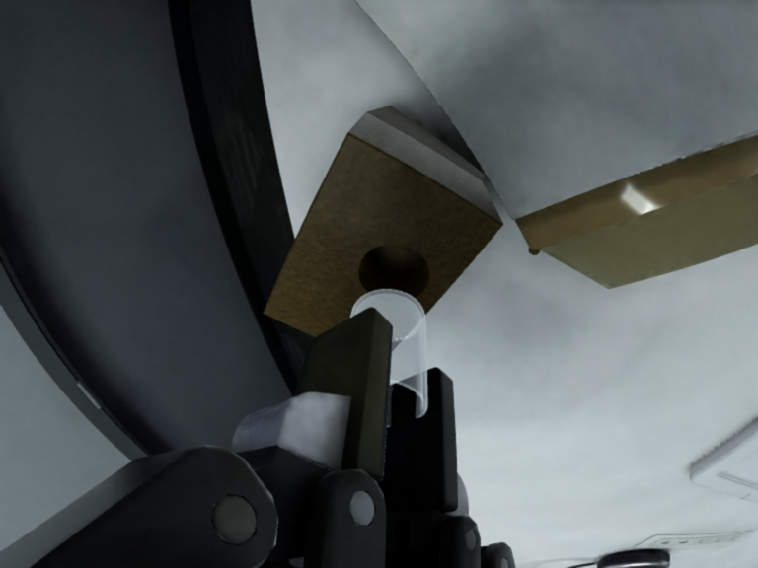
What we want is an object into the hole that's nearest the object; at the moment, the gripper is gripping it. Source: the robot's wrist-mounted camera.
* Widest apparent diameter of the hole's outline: 72 px
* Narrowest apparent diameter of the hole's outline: 58 px

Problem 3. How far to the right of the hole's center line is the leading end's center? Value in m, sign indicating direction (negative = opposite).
-0.0005

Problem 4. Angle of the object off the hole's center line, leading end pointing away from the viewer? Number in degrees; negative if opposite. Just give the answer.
-1
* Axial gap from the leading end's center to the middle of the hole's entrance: 0.0242 m
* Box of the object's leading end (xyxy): [352, 287, 425, 340]
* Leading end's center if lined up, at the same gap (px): (389, 321)
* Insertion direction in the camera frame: [0.09, -0.60, 0.79]
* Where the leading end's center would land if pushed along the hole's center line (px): (393, 270)
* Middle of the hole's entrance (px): (394, 275)
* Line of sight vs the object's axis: 44 degrees

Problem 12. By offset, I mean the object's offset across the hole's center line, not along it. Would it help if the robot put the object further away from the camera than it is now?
Yes
